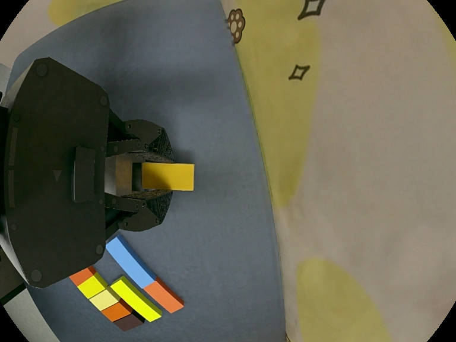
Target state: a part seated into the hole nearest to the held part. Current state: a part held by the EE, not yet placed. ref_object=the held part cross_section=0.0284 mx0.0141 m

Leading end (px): [143, 175]
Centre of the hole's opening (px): [136, 177]
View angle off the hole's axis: 58°
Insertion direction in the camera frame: [-1.00, -0.04, 0.05]
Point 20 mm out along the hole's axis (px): [152, 178]
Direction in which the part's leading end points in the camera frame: [-0.99, -0.04, -0.14]
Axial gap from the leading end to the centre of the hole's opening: 6 mm
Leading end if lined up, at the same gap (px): [141, 177]
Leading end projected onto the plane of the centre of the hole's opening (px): [139, 174]
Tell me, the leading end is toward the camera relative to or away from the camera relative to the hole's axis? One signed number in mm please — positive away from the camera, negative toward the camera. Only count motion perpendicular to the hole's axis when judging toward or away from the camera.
6
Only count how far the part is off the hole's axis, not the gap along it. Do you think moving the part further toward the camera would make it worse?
No
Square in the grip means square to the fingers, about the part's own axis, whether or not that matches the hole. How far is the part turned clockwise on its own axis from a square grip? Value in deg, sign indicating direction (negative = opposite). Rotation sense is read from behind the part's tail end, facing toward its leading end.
-5
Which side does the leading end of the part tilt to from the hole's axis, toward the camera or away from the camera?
Toward
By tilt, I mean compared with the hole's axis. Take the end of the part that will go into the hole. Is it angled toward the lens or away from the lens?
Toward the lens
